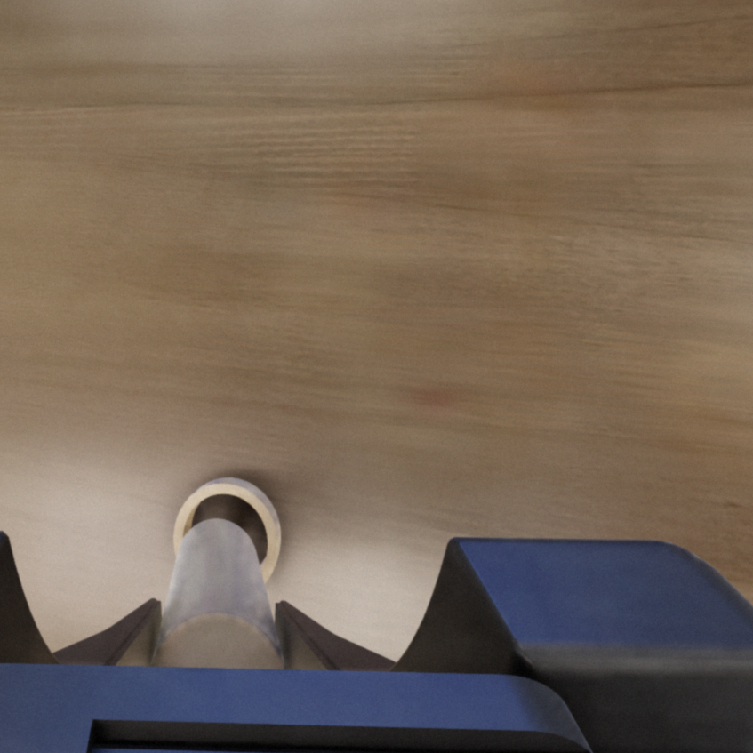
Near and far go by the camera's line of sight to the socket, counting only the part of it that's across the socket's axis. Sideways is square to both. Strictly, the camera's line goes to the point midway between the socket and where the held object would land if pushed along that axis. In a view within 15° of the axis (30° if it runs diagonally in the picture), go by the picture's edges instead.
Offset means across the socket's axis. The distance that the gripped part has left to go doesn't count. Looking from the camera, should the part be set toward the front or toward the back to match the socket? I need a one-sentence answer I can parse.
It should be set toward the front.
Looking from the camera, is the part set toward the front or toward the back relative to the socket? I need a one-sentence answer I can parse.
It is set toward the back.
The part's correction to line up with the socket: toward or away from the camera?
Toward
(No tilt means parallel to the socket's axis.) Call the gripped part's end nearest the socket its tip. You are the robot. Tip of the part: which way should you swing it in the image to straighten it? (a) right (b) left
a
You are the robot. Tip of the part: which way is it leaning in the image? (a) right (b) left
b
